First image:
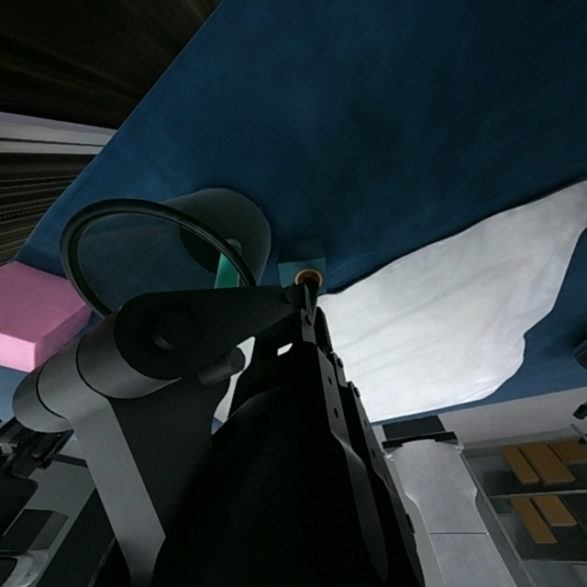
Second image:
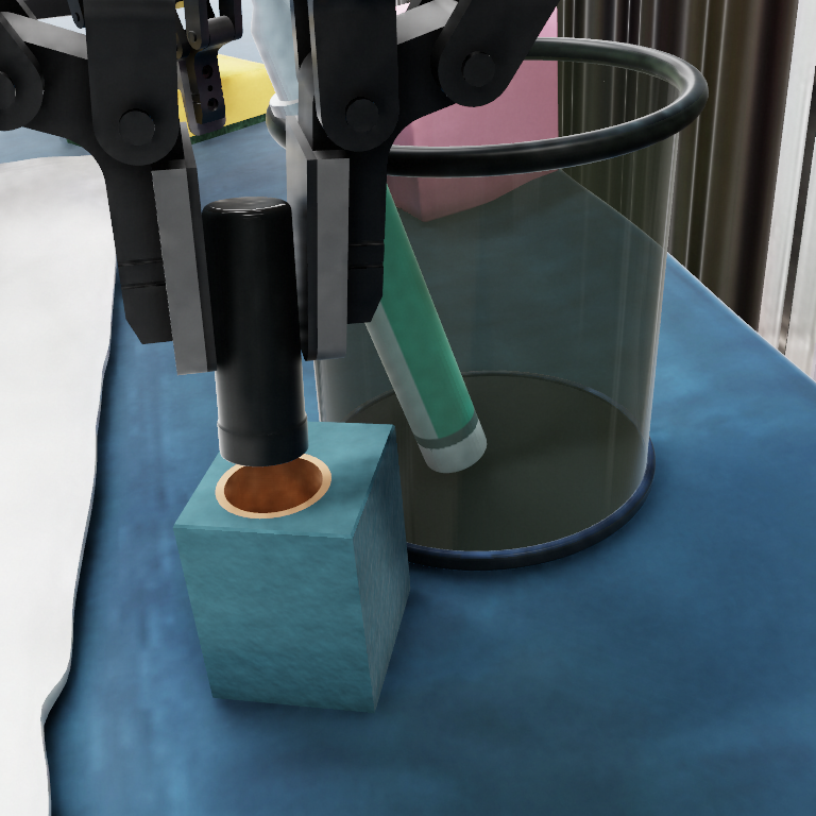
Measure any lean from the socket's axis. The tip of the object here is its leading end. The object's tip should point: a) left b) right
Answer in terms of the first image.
a
